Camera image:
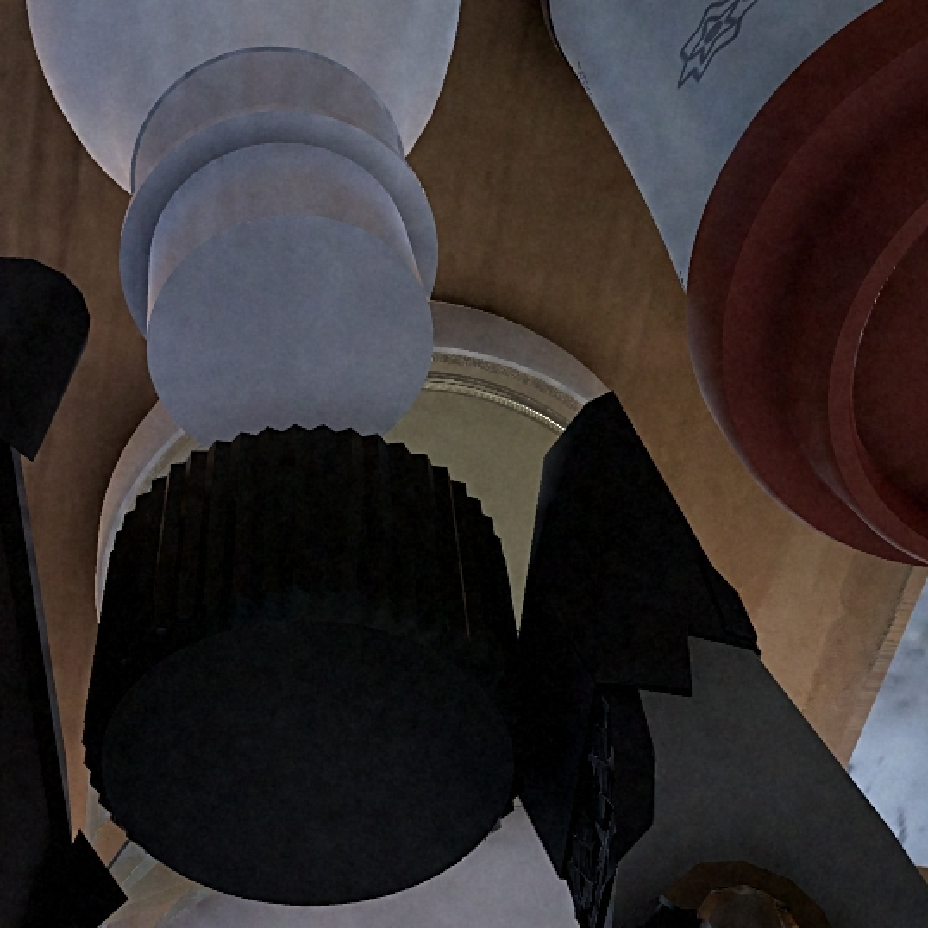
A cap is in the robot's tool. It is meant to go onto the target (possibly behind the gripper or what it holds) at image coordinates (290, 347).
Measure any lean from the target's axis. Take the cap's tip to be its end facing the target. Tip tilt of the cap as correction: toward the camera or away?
As correction, the tip should be tilted 4.4° away from the camera.
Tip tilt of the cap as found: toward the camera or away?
As found, the tip is tilted 4.4° toward the camera.
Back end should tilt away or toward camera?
toward
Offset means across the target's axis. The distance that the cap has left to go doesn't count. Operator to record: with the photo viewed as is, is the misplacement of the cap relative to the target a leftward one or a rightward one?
Leftward
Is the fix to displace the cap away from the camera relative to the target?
No
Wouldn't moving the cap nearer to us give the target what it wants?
Yes
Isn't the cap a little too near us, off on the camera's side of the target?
No
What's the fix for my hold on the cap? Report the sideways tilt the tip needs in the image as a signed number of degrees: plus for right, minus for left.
-4.5°
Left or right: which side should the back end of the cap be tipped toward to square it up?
Right
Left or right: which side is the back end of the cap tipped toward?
Left
